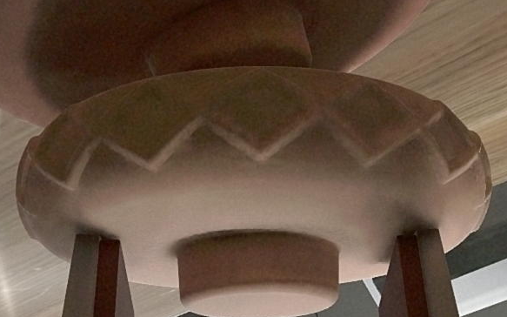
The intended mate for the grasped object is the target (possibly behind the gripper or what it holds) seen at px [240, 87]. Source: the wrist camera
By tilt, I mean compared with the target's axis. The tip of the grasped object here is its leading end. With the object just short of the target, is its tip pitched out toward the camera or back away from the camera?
Back away from the camera
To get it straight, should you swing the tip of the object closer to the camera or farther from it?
closer
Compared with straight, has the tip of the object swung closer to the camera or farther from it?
farther
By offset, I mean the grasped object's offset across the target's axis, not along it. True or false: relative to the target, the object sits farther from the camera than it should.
True
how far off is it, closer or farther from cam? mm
farther, 6.9 mm
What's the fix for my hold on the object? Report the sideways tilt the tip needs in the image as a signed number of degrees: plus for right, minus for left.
-15.0°
